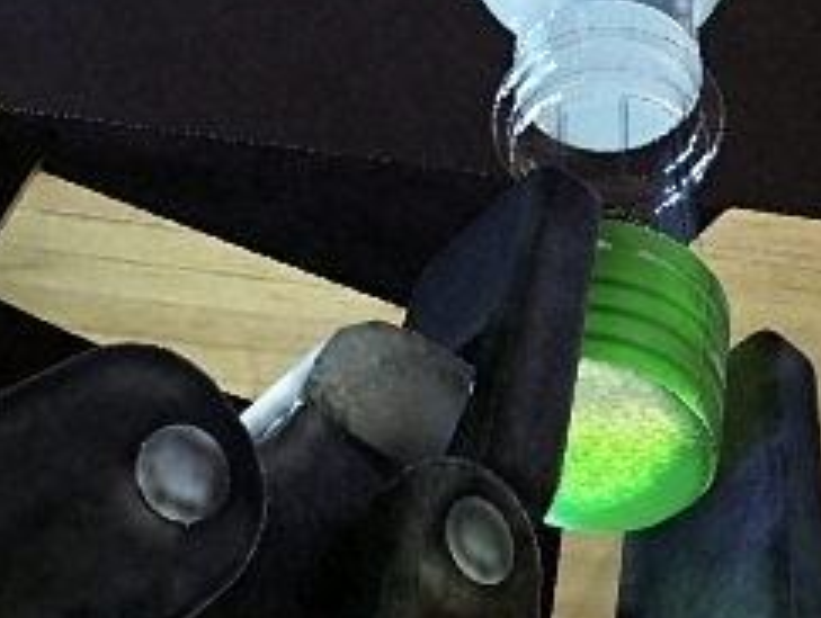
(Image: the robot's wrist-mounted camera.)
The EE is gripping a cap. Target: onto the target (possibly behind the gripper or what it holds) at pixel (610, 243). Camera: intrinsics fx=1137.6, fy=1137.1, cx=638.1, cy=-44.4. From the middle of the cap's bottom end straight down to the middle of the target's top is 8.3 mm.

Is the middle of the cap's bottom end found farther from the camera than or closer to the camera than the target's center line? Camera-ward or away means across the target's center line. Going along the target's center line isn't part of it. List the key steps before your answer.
Leading end at [608, 307], target at [610, 243]
Gap along the axis ≈ 8.3 mm
Pushed straight on, it lands at [607, 249]
Its miss has a component of 6.1 px farther from the camera
Scale that way ≈ 6.56 px/mm
Offset = 6.1 / 6.56 = 0.9 mm
=> Farther
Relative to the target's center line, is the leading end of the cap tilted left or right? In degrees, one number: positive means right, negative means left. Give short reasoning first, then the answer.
Leading end at [608, 307]
10 mm back along its center line: [593, 386]
If it were straight, that would be at [609, 387]
The difference has a component of 16.1 px left
At about 10.27 px/mm, that's 16.1 / 10.27 = 1.6 mm
Its rear end leans asin(1.6 / 10) = 9° that way, so its leading end points right
=> 9
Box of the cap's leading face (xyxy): [487, 216, 731, 389]
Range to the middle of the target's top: 13.0 cm
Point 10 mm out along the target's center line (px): [612, 313]
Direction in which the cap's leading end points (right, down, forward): [0.12, -0.51, 0.85]
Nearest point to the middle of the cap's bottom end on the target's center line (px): [611, 300]
